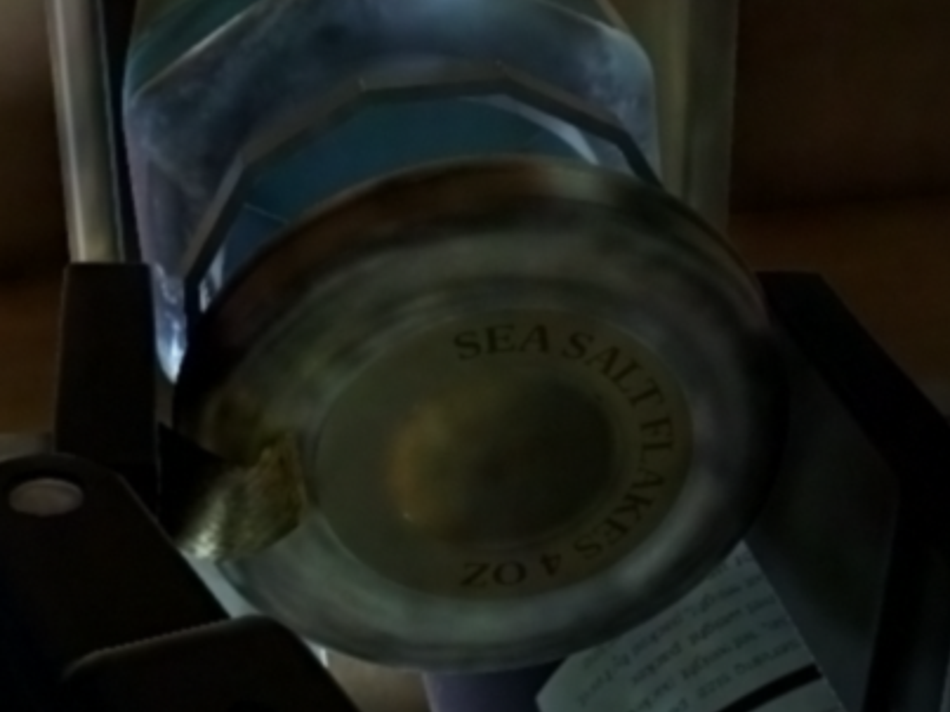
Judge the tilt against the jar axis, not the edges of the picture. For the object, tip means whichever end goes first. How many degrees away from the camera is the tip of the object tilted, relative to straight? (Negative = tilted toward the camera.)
-8°

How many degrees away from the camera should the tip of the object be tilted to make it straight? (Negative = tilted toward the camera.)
8°

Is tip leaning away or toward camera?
toward

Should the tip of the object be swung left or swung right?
It should be swung left.

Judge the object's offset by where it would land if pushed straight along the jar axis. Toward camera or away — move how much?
5 mm toward the camera.
